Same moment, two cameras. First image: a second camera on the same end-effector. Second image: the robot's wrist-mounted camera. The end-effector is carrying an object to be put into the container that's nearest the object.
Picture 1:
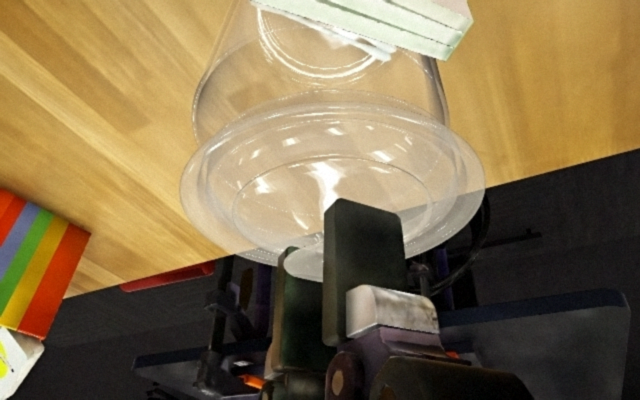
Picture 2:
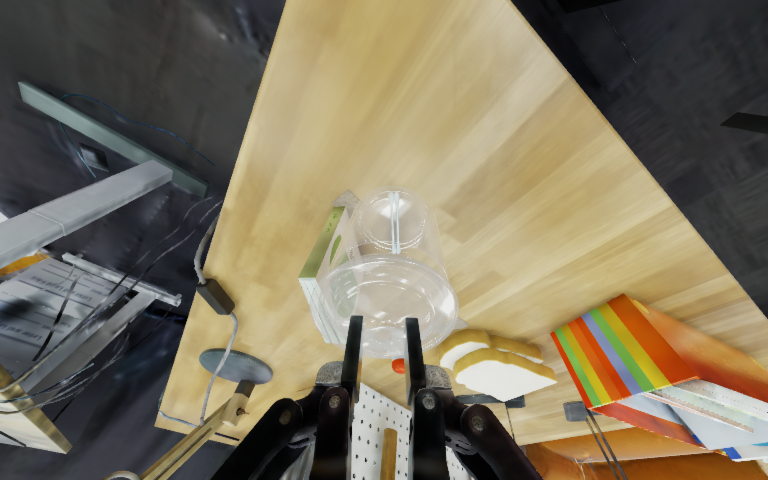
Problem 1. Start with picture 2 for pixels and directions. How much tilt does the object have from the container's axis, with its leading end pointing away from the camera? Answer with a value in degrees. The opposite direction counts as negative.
6

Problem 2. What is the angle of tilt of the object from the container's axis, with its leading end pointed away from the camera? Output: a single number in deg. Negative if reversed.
6

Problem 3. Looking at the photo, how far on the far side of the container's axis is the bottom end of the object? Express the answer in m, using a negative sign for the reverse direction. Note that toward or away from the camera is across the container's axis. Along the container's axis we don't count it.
-0.005

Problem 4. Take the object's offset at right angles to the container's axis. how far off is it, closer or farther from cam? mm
closer, 5 mm

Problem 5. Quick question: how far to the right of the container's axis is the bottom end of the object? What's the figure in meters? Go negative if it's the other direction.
-0.001
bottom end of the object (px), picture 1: [330, 182]
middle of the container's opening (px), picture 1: [319, 142]
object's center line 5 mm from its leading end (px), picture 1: [331, 194]
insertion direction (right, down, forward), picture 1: [0.04, -0.78, 0.62]
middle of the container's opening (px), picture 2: [387, 287]
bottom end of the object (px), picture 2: [384, 302]
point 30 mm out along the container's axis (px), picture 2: [383, 324]
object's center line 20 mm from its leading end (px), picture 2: [383, 328]
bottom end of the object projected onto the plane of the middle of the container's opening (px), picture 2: [386, 283]
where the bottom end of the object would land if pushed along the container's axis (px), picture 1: [332, 146]
